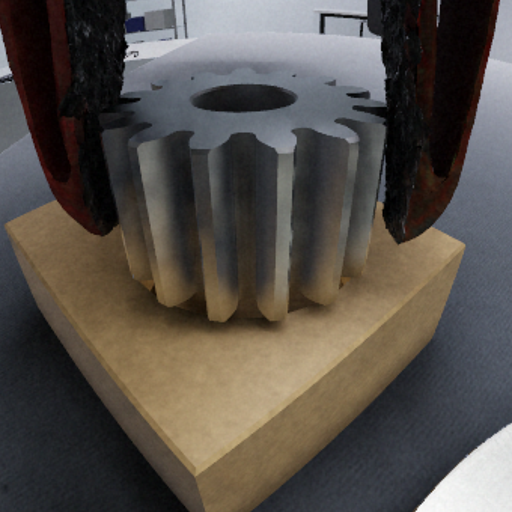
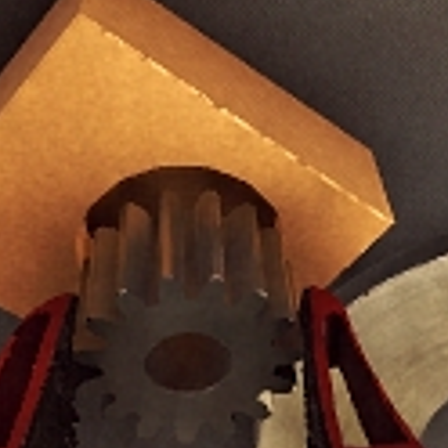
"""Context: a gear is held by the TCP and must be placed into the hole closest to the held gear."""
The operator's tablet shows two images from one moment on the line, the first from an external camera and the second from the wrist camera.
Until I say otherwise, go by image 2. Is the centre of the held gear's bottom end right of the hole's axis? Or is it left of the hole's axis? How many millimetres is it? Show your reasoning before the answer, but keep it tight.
Leading end at (186, 271), hole at (181, 252)
Gap along the axis ≈ 2.1 mm
Pushed straight in, it lands at (186, 264)
Its miss has a component of 4.5 px right
Scale that way ≈ 4.86 px/mm
Offset = 4.5 / 4.86 = 0.9 mm
Answer: right, 0.9 mm
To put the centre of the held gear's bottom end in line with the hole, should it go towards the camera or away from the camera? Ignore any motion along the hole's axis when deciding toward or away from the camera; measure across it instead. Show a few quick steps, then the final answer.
Image 2: leading end at (186, 271), hole at (181, 252)
Image 1: leading end at (247, 237), hole at (245, 237)
Let g be the gap along the axis, d the offset away from image 2's camera, and s the offset to the right in image 2
s ≈ 0.9 mm
In image 2 it looks 3.7 mm out along the axis: 0.63 g + 0.78 d = 3.7
In image 1 it looks 0.0 mm out along the axis: 0.84 g - 0.54 d - 0.11 s = 0.0
Solving: g = 2.1 mm, d = 3.1 mm
Answer: towards
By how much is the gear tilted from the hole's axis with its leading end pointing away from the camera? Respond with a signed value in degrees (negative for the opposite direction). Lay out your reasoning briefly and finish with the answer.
If it were straight, the gear would be seen about 40° from end-on
It's seen about 41° from end-on
Its back end leans 41 - 40 = 1° away from the camera, so its leading end points towards the camera
Answer: -1
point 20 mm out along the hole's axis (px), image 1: (241, 134)
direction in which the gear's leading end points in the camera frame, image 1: [0.04, 0.72, 0.70]
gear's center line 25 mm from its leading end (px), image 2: (188, 363)
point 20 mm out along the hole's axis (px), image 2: (182, 321)
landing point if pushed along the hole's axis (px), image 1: (247, 247)
